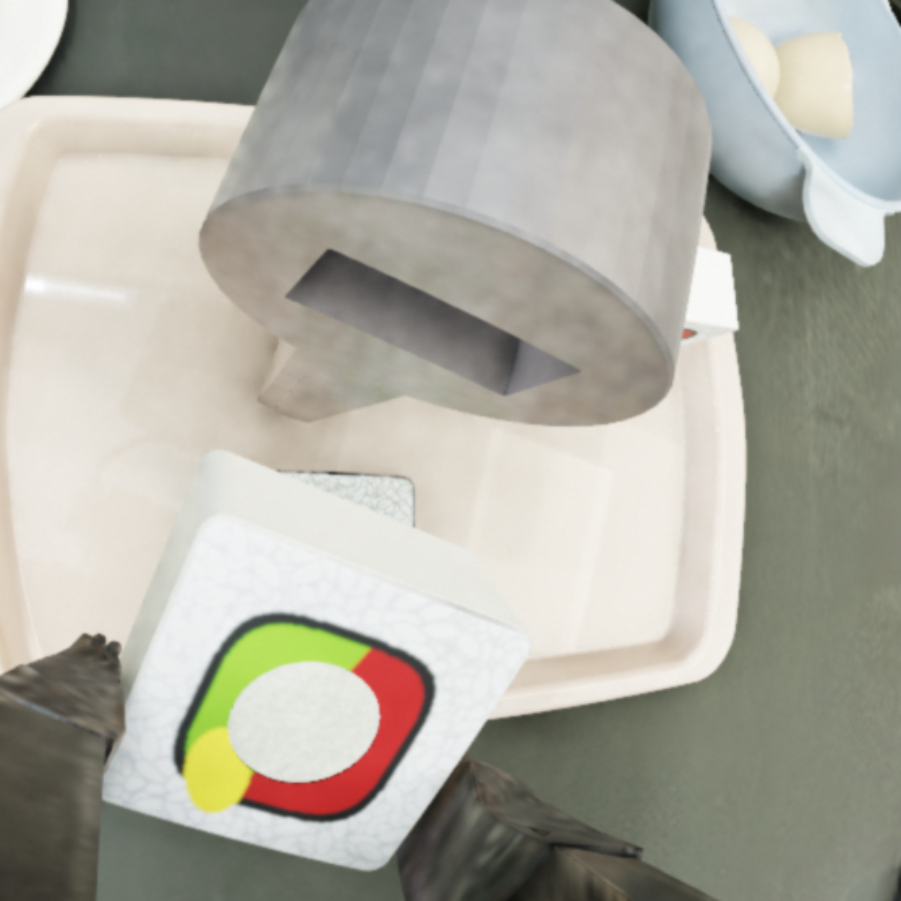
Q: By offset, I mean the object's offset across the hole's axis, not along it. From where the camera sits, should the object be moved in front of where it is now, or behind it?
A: behind
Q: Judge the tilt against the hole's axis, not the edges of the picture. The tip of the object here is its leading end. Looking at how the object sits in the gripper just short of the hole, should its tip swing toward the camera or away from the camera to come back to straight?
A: Its tip should swing 23° away from the camera.
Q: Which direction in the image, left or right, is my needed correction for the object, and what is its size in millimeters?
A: Left, 0.8 mm
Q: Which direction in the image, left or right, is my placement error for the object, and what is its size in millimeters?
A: Right, 0.8 mm
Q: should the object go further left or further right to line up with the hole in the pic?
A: further left
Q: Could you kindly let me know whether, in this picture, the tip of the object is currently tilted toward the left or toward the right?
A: The tip is tilted toward the right.
